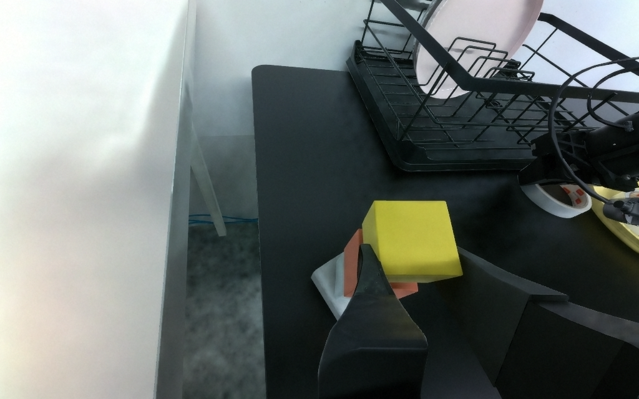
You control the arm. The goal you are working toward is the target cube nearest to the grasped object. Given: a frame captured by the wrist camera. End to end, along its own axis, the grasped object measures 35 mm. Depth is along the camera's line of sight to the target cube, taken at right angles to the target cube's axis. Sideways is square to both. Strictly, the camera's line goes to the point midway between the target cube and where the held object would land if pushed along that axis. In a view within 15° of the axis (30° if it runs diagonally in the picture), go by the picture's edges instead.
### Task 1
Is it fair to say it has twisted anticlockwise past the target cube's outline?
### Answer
Yes
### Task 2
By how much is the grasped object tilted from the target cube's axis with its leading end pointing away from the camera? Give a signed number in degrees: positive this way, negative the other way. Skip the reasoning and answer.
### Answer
+14
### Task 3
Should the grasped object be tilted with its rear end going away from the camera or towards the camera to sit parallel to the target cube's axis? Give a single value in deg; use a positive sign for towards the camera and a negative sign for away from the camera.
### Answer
-14
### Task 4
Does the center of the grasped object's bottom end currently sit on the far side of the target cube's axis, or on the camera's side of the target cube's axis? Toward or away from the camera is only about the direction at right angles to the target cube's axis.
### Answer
far side
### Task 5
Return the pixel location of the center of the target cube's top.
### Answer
x=387, y=257
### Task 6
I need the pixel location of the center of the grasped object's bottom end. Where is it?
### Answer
x=393, y=251
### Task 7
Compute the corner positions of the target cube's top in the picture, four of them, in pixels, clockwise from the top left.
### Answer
x=358, y=227, x=409, y=235, x=419, y=291, x=360, y=285
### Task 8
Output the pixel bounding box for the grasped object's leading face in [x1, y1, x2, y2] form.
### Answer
[361, 223, 428, 282]
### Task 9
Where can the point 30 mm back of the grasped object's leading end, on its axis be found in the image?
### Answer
x=411, y=237
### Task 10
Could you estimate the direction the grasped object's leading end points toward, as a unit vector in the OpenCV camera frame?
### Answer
[0.02, 0.42, 0.91]
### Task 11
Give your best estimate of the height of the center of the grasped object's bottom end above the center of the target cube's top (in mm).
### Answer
6.3 mm
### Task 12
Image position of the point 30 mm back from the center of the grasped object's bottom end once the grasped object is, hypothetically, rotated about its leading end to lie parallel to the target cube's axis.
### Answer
x=421, y=228
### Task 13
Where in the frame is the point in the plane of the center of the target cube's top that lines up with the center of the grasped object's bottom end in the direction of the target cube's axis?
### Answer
x=388, y=255
